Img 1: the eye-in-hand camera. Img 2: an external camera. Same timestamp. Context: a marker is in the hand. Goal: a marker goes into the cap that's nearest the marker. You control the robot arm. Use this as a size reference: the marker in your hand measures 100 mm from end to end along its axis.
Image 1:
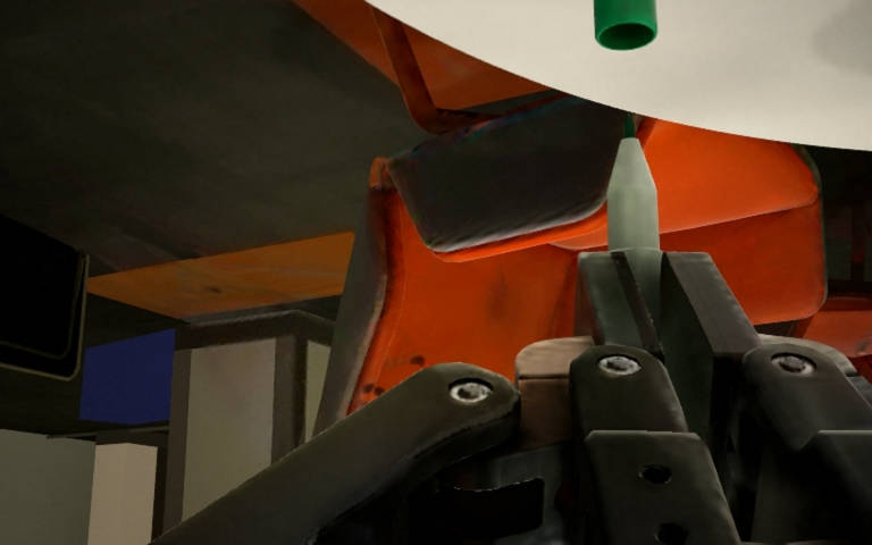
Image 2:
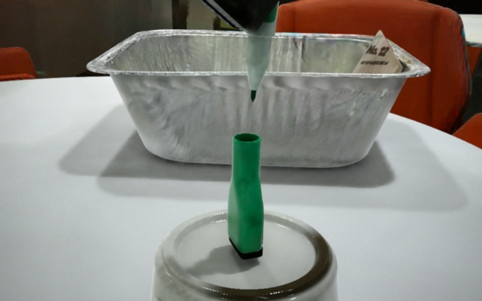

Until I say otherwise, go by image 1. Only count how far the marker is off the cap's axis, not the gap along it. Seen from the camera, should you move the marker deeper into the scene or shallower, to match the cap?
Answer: Shallower
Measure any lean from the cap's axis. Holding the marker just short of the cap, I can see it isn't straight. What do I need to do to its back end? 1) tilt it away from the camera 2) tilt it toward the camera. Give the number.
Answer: 2
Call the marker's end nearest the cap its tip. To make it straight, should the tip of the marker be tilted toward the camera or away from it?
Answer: The tip should be tilted 5.5° away from the camera.
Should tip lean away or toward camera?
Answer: away
